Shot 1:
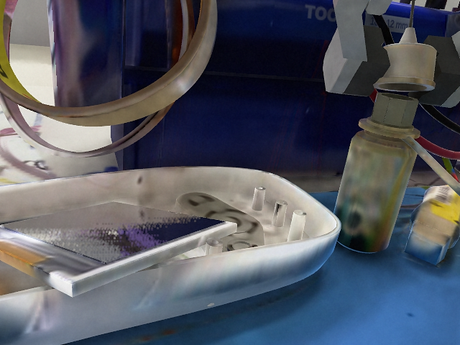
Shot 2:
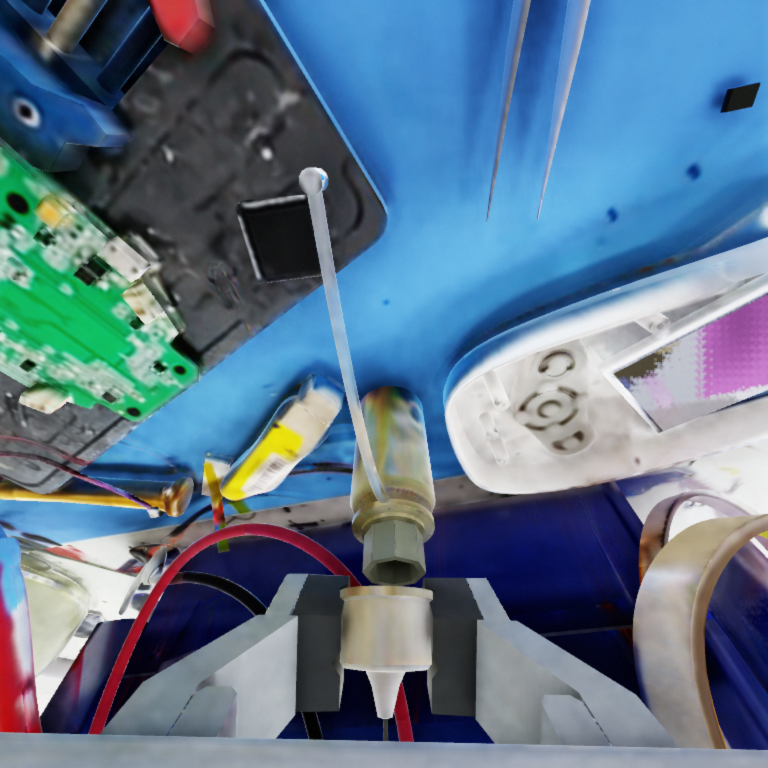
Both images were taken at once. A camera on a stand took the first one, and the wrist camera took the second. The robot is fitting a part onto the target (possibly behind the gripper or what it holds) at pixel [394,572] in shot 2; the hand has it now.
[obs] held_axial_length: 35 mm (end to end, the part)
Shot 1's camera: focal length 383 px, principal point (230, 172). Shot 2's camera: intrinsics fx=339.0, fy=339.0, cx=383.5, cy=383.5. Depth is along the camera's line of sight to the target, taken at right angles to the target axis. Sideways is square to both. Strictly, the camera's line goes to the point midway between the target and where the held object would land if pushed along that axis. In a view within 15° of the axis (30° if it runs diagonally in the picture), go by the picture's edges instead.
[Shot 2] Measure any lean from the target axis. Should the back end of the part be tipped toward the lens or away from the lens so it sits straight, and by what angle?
Toward the lens, 17°
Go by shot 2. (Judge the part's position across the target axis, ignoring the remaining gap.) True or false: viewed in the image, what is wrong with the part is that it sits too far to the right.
False
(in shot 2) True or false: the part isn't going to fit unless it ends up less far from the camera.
True
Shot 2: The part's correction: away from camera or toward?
Toward the camera.
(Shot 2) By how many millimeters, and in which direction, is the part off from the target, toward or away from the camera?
2.0 mm away from the camera
